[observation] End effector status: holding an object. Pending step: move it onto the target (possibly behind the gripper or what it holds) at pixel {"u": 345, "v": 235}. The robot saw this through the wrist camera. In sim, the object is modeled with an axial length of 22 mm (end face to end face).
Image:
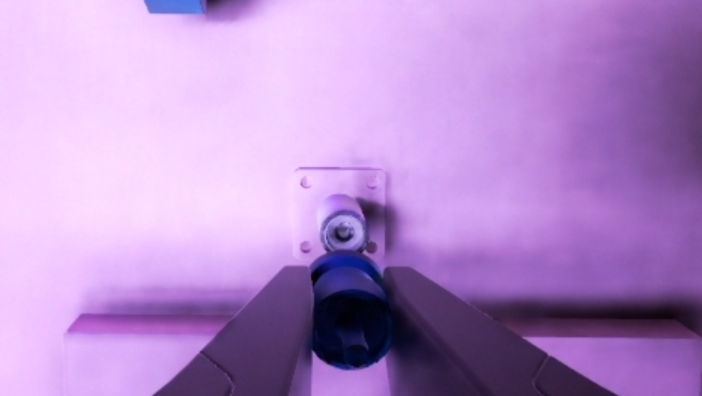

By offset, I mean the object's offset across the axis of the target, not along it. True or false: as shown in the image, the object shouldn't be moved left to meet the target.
True
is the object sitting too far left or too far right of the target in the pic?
too far left
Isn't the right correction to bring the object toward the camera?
Yes
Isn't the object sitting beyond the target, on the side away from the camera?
Yes
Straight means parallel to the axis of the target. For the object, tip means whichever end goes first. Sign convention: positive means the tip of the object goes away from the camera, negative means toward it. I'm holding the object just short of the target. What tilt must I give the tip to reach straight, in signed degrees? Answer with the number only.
6
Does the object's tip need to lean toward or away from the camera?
It needs to lean away from the camera.
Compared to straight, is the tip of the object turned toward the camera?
Yes
